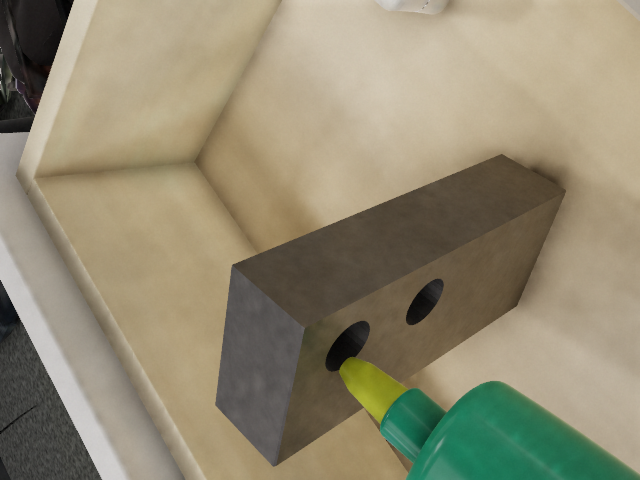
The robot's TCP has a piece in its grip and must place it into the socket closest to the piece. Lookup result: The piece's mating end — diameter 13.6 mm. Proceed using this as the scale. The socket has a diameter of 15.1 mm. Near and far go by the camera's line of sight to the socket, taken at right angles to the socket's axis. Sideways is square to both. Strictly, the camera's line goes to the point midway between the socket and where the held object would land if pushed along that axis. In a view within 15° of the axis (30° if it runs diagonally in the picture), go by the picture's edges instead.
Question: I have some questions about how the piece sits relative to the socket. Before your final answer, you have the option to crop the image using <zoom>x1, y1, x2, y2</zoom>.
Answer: <zoom>290, 210, 560, 480</zoom>
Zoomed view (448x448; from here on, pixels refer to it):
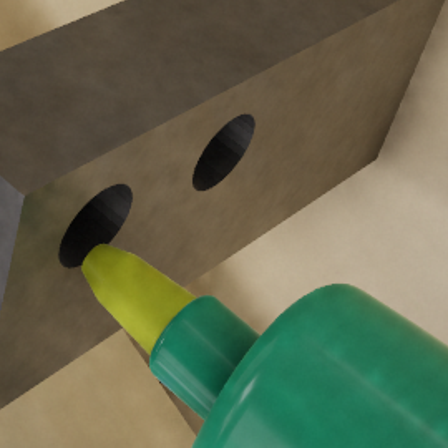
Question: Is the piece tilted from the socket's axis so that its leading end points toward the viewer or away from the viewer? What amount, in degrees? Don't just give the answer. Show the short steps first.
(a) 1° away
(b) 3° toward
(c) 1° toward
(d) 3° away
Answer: If it were straight, the piece would be seen about 66° from end-on
It's seen about 69° from end-on
Its tail end leans 69 - 66 = 3° away from the viewer, so its leading end points toward the viewer
Final answer: b
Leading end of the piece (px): [92, 256]
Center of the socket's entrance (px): [96, 226]
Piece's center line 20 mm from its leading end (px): [197, 346]
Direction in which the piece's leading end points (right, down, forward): [-0.69, -0.53, 0.49]
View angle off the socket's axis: 65°
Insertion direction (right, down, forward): [-0.68, -0.52, 0.52]
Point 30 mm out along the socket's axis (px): [254, 360]
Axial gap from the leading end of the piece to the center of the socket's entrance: 2.5 mm
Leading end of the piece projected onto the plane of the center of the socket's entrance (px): [81, 246]
